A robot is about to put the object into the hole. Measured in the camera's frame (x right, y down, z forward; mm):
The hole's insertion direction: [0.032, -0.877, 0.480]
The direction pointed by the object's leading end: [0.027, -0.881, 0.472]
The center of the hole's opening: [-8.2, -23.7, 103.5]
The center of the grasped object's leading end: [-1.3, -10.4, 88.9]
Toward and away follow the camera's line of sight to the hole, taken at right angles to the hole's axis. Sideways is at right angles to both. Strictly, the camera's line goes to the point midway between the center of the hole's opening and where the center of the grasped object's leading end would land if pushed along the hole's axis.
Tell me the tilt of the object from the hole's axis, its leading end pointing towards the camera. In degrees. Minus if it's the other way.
0
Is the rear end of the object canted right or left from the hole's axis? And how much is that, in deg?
0°
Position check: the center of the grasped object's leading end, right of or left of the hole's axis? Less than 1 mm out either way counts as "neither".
right
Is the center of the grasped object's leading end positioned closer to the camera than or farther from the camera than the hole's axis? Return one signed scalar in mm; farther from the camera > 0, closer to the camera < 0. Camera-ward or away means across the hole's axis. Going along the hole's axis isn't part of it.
-7.0
